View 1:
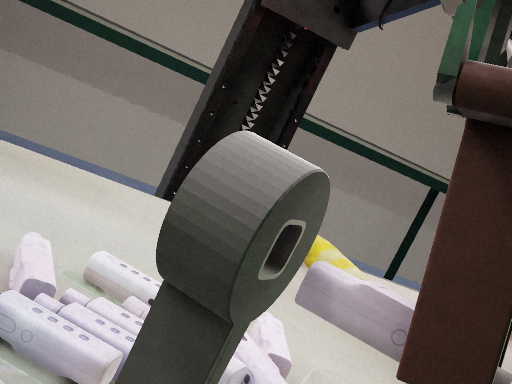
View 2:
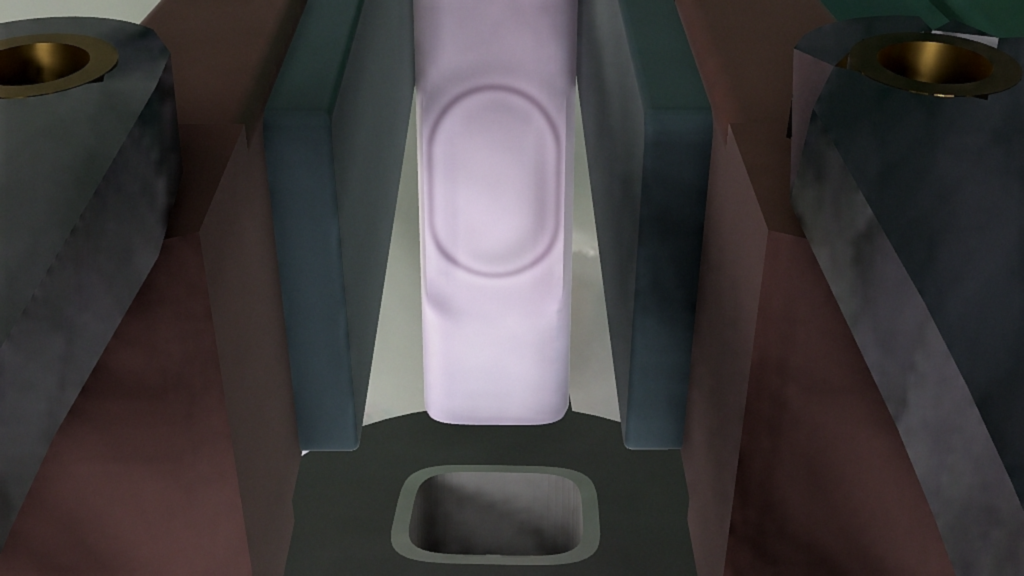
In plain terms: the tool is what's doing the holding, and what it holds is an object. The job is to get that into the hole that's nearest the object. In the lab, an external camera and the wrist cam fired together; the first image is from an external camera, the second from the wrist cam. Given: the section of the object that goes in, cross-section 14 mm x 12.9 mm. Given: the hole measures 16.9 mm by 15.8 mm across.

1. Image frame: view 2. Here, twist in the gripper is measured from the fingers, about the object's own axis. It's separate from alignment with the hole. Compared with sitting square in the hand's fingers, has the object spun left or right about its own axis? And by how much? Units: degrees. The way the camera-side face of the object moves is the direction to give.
1.3 deg left

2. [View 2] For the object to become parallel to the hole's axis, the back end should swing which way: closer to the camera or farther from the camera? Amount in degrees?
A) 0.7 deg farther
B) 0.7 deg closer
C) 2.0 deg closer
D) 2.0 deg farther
D

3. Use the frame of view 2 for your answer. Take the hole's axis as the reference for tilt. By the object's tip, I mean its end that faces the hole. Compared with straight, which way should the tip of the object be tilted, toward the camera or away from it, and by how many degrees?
Toward the camera, 2.0°

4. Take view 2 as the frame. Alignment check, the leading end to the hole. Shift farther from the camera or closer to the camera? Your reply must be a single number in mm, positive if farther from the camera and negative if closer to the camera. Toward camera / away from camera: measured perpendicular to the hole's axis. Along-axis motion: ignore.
-3.8

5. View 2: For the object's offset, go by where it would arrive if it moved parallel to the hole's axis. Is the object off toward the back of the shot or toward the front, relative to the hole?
Toward the back

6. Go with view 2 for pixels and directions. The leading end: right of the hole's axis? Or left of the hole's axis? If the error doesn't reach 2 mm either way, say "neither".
neither
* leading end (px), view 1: x=308, y=280
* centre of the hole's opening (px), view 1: x=282, y=249
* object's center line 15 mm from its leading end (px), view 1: x=356, y=307
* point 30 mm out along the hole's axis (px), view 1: x=377, y=305
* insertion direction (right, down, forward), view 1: [-0.81, -0.46, 0.37]
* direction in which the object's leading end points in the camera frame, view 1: [-0.82, -0.43, 0.37]
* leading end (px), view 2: x=497, y=399
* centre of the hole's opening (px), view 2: x=497, y=511
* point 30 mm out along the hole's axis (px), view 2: x=496, y=223
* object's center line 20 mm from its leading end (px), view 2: x=496, y=207
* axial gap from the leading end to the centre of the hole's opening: 10.5 mm
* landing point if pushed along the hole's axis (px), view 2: x=497, y=492
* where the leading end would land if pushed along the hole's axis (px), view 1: x=276, y=261
